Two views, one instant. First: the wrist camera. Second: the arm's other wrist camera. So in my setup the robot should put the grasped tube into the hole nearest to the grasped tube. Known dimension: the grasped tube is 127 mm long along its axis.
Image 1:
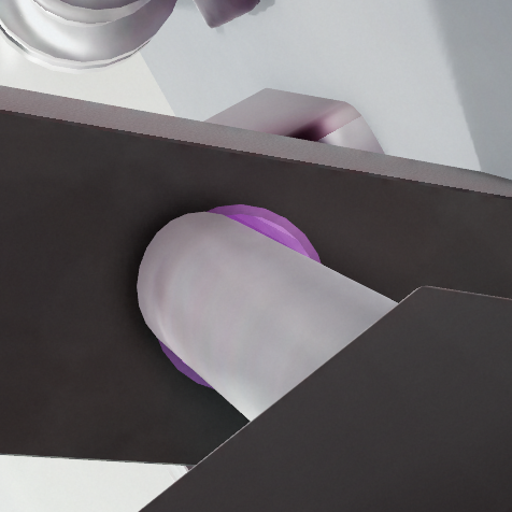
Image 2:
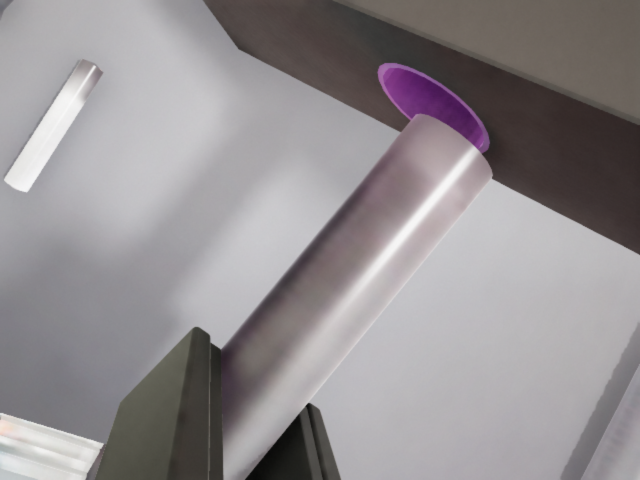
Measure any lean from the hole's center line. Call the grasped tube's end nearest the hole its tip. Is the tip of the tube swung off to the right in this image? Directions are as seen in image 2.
Yes.
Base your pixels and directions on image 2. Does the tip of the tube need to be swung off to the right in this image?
No.
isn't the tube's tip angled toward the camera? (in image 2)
yes
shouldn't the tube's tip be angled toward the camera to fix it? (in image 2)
no
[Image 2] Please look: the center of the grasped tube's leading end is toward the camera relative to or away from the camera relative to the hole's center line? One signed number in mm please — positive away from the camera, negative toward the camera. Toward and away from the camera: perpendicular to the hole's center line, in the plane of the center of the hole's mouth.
-1
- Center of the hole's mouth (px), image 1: (242, 301)
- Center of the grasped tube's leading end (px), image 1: (201, 282)
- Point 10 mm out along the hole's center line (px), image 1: (267, 320)
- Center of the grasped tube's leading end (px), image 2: (456, 142)
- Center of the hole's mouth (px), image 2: (432, 110)
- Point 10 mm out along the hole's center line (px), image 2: (404, 148)
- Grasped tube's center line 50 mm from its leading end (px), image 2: (301, 330)
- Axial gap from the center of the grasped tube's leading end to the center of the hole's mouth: 3 mm
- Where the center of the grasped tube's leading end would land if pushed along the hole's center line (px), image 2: (464, 131)
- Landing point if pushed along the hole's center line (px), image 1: (195, 277)
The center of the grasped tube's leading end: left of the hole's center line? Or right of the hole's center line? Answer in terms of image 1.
Left
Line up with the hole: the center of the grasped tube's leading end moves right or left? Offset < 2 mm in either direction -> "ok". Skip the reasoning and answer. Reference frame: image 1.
Right
